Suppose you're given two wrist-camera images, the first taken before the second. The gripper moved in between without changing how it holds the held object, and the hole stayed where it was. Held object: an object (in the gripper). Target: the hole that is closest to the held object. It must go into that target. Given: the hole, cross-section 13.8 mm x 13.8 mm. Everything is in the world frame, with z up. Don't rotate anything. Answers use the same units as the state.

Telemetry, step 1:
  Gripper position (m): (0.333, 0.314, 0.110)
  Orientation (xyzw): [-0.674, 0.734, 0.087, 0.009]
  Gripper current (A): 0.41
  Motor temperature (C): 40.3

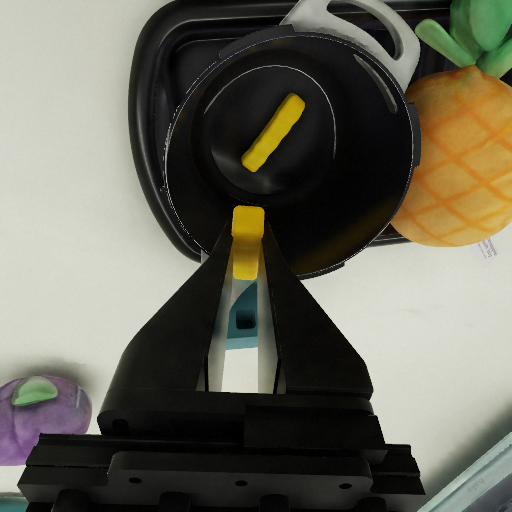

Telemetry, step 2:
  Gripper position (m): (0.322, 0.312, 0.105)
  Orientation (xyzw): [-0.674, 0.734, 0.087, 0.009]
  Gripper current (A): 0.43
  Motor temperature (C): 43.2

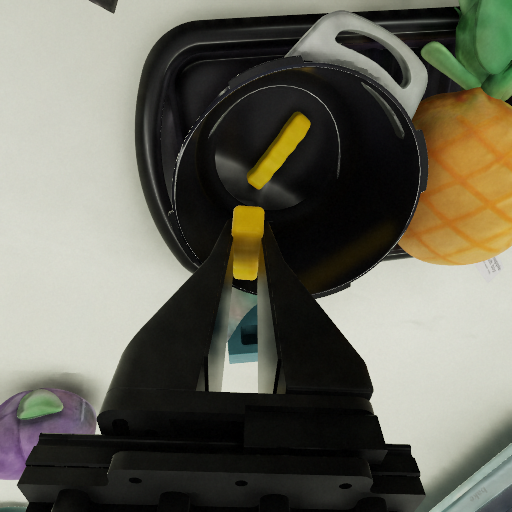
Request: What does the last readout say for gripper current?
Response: 0.43 A
